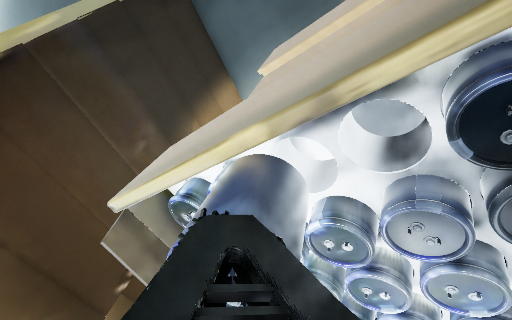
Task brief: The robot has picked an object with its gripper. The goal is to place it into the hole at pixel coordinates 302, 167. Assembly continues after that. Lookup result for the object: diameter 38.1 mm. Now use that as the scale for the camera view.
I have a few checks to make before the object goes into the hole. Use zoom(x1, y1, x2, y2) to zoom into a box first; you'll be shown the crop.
zoom(110, 0, 420, 310)
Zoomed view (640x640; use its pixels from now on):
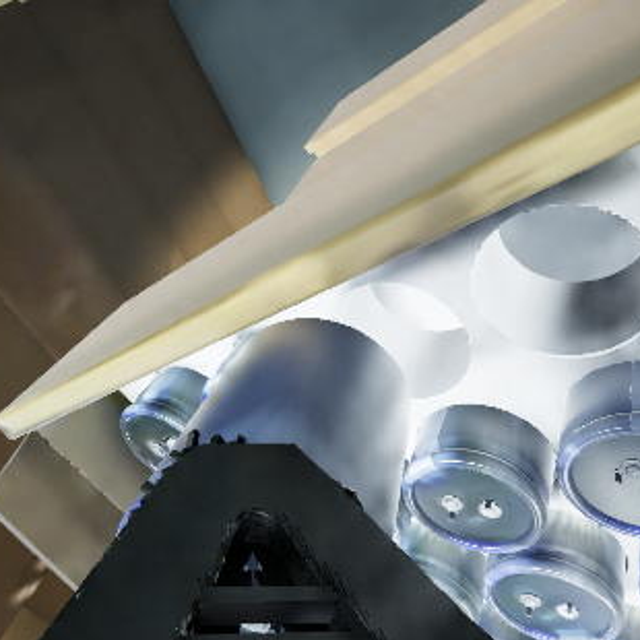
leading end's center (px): [318, 398]
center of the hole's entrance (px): [396, 345]
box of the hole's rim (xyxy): [329, 283, 470, 400]
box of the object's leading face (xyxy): [231, 315, 411, 472]
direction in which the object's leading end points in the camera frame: [0.24, -0.44, 0.86]
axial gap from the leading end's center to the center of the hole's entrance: 0.042 m
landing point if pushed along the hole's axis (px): [380, 288]
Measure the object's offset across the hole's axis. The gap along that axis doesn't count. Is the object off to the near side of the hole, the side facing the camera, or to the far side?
near
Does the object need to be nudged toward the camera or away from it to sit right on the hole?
Away from it
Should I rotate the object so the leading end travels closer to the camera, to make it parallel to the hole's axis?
yes
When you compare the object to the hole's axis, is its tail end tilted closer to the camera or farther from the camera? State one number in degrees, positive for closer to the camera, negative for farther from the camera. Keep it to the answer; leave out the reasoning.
14
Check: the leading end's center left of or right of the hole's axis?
left
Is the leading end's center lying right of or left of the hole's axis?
left
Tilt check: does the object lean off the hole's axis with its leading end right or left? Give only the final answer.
left
